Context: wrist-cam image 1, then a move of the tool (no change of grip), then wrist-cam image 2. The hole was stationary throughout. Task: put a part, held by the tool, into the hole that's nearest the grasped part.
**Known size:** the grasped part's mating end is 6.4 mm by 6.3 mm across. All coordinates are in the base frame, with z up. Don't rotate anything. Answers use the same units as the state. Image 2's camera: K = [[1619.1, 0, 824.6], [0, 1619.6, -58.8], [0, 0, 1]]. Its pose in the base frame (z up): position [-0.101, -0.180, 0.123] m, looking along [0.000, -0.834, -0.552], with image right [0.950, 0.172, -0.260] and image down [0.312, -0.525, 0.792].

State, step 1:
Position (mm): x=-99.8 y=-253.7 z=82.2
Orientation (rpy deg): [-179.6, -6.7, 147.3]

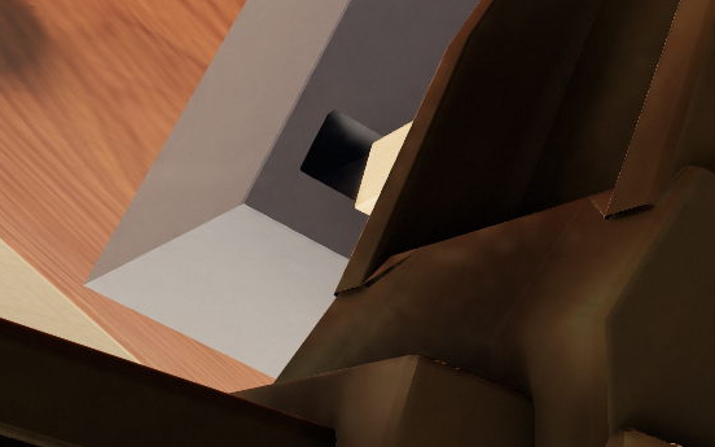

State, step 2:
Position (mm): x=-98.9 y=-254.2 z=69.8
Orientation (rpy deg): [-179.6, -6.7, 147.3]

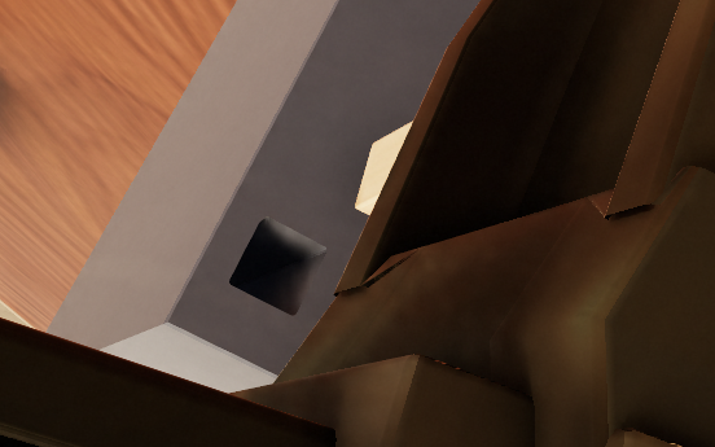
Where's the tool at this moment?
x=-98.9 y=-254.2 z=69.8
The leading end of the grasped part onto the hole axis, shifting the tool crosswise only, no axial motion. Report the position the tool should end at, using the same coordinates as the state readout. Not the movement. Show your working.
Now at x=-98.9 y=-254.2 z=69.8
Move by x=1.3 y=-0.7 z=1.5
x: -98.9 + 1.3 = -97.6
y: -254.2 - 0.7 = -254.9
z: 69.8 + 1.5 = 71.3
So: x=-97.6 y=-254.9 z=71.3
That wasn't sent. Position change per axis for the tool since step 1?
x=0.9 y=-0.5 z=-12.4
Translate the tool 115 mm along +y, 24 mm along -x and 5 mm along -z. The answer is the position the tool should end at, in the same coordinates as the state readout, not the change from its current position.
x=-122.9 y=-139.2 z=64.8
